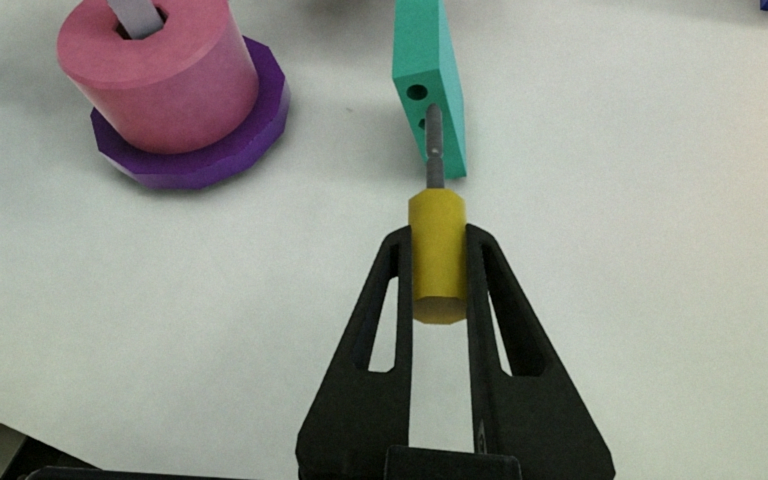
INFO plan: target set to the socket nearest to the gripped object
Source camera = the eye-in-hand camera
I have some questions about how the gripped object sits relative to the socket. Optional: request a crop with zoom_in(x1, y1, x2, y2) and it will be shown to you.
zoom_in(360, 60, 480, 180)
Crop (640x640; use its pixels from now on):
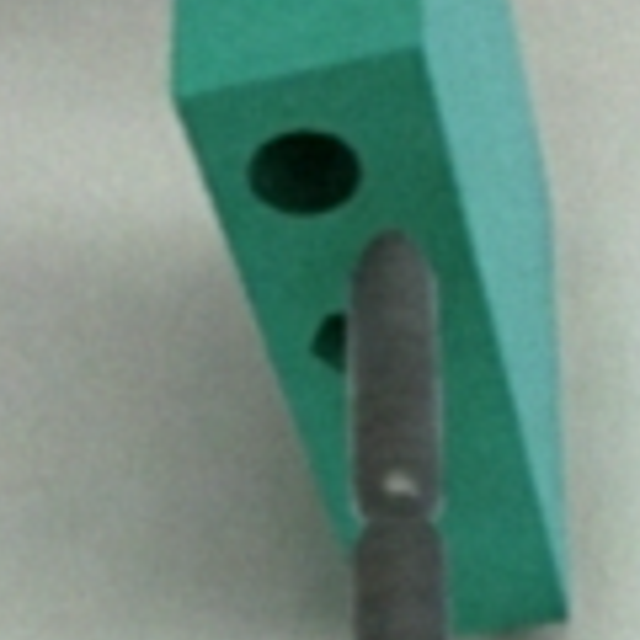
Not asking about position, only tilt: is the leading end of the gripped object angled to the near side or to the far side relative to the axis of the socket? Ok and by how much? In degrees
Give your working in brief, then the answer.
If it were straight, the gripped object would be seen about 46° from end-on
It's seen about 38° from end-on
Its rear end leans 46 - 38 = 8° to the near side, so its leading end points to the far side
=> far side, 8 degrees
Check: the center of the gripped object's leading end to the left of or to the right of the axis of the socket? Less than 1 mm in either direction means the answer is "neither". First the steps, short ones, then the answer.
Leading end at [390, 246], socket at [304, 174]
Gap along the axis ≈ 7.2 mm
Pushed straight in, it lands at [389, 169]
Its miss has a component of 85.7 px right
Scale that way ≈ 14.18 px/mm
Offset = 85.7 / 14.18 = 6.0 mm
=> right
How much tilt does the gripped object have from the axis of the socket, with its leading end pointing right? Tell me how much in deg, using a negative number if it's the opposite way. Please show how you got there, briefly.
Leading end at [390, 246]
30 mm back along its center line: [399, 560]
If it were straight, that would be at [392, 603]
The difference has a component of 5.7 px right
At about 16.03 px/mm, that's 5.7 / 16.03 = 0.4 mm
Its rear end leans asin(0.4 / 30) = 1° that way, so its leading end points left
=> -1
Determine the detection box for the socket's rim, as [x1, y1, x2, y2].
[247, 130, 361, 216]
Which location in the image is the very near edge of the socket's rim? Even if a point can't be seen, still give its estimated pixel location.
[303, 130]
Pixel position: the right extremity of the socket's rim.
[361, 172]
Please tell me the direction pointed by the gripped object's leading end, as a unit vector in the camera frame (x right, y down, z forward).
[0.05, -0.82, 0.57]
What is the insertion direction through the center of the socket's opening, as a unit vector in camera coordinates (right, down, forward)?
[0.05, -0.89, 0.45]
